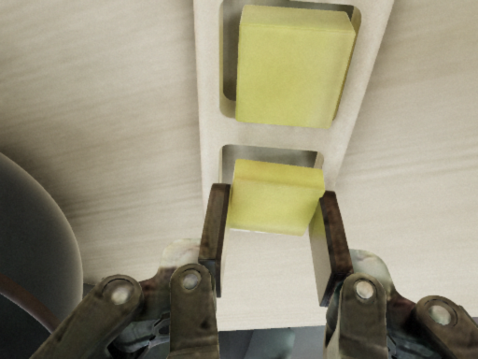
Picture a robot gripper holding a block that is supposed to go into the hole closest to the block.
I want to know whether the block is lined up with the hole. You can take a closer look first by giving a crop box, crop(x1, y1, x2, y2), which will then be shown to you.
crop(140, 50, 370, 280)
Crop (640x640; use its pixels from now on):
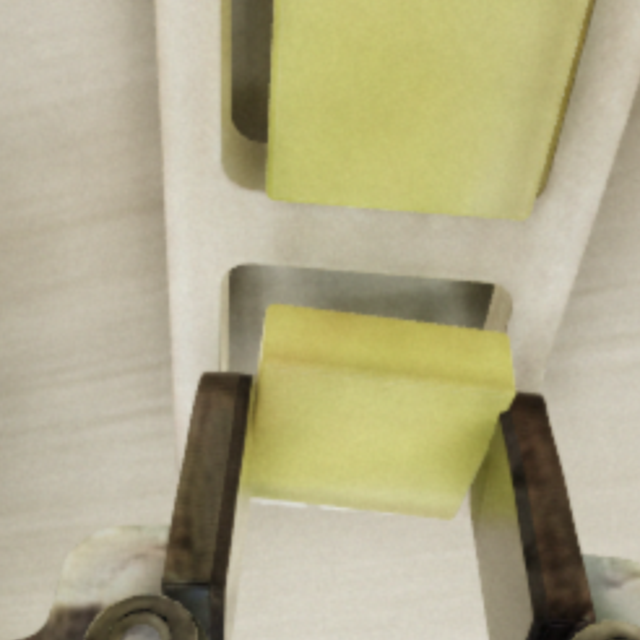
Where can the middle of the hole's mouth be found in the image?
[353, 379]
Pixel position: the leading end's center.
[367, 388]
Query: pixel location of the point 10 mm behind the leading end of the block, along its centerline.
[367, 445]
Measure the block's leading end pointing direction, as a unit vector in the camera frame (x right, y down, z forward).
[0.07, -0.76, 0.64]
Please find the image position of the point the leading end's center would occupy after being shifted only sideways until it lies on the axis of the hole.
[353, 390]
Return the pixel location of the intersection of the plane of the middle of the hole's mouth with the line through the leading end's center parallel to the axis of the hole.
[367, 377]
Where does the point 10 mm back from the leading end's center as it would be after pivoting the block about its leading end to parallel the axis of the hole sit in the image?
[367, 440]
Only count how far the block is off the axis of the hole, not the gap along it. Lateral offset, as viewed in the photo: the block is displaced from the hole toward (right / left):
Right
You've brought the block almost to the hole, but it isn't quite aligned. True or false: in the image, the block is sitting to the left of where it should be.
False
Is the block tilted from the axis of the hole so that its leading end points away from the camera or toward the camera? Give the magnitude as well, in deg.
6.7° toward
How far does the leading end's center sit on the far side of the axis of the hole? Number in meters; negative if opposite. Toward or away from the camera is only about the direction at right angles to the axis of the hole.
-0.0005
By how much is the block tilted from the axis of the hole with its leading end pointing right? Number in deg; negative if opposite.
-0.1
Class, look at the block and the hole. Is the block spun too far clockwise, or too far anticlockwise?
clockwise
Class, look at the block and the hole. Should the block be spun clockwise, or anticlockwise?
anticlockwise
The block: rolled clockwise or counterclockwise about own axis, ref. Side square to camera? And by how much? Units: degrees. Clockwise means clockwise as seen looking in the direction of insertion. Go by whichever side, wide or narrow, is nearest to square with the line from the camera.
10.3° clockwise
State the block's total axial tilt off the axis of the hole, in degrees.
6.7
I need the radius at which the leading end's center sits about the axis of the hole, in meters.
0.0021
